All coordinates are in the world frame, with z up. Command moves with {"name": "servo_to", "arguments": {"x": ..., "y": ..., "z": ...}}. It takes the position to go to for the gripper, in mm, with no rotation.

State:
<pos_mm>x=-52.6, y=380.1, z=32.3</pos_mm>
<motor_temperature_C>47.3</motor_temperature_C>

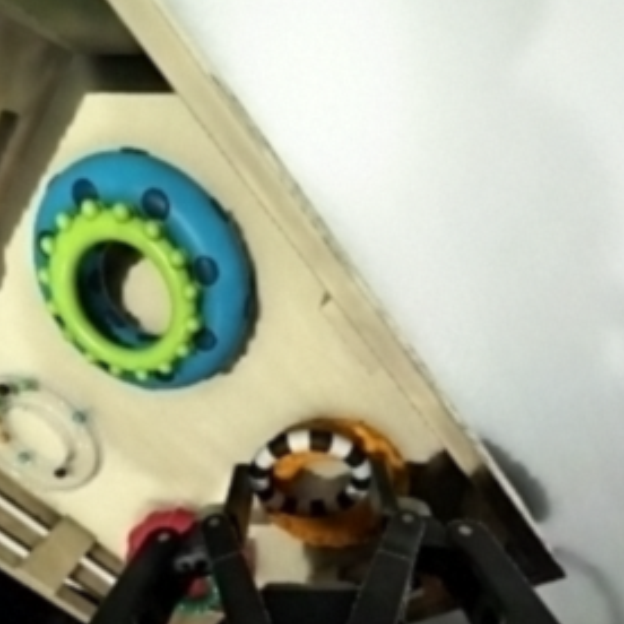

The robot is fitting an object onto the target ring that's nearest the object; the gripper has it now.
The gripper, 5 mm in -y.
{"name": "servo_to", "arguments": {"x": -52.6, "y": 375.1, "z": 32.3}}
